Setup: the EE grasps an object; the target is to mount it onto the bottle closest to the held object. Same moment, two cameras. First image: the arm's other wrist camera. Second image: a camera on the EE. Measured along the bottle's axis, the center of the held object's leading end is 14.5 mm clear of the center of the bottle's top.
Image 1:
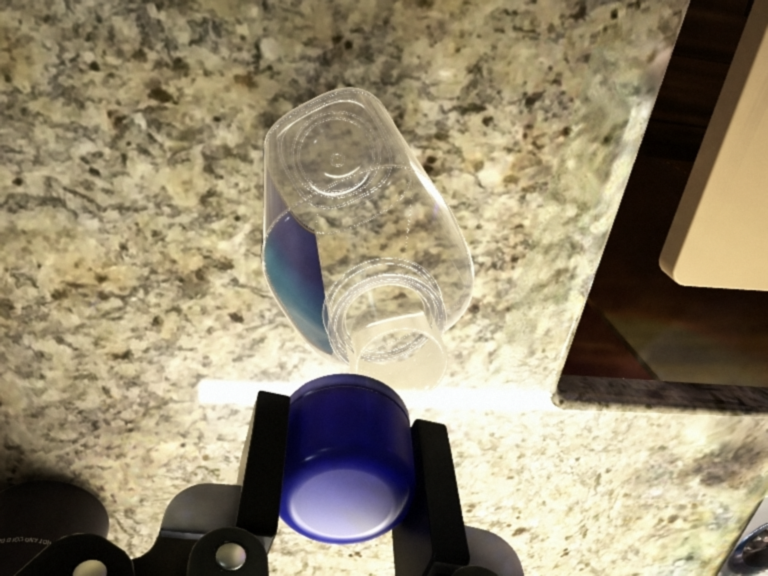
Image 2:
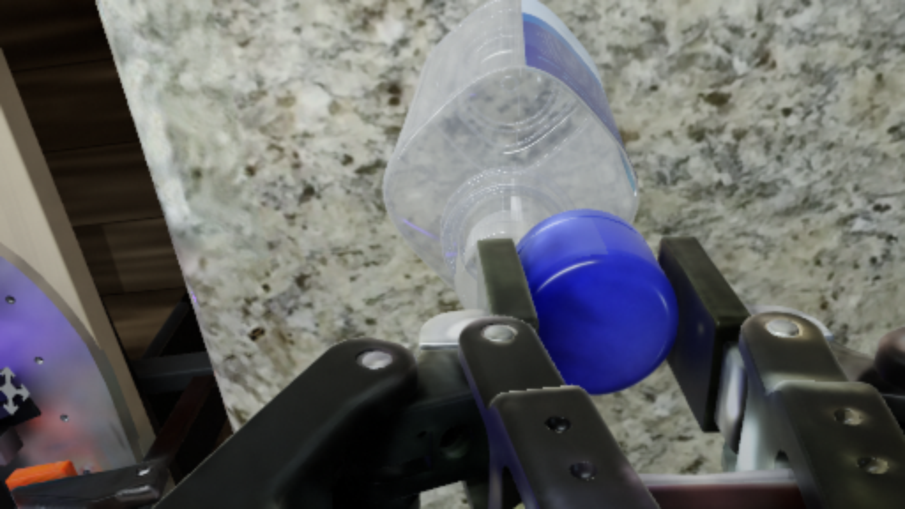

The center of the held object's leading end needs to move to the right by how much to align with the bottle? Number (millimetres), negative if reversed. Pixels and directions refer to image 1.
+16.4
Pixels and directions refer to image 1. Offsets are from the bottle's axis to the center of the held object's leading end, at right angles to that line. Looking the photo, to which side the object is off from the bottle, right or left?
Left
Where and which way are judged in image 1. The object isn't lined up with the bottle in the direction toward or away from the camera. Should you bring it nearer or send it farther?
Nearer
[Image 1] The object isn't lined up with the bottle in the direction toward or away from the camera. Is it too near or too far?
Too far
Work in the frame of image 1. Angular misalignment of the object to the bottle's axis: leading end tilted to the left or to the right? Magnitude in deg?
right, 6 degrees
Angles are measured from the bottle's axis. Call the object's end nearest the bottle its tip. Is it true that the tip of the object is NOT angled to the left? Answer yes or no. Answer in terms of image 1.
yes
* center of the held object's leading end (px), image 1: [344, 424]
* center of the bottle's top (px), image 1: [400, 366]
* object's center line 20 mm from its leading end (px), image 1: [344, 491]
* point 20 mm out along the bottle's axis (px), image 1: [415, 418]
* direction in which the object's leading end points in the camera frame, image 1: [-0.05, -0.51, 0.86]
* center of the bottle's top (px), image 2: [510, 281]
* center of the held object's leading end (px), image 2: [579, 278]
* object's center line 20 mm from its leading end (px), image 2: [597, 323]
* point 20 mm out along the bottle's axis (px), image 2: [510, 327]
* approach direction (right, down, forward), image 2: [0.06, -0.44, 0.90]
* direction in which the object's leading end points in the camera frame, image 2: [-0.04, -0.39, 0.92]
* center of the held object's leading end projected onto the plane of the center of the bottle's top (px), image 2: [574, 248]
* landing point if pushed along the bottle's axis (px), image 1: [338, 386]
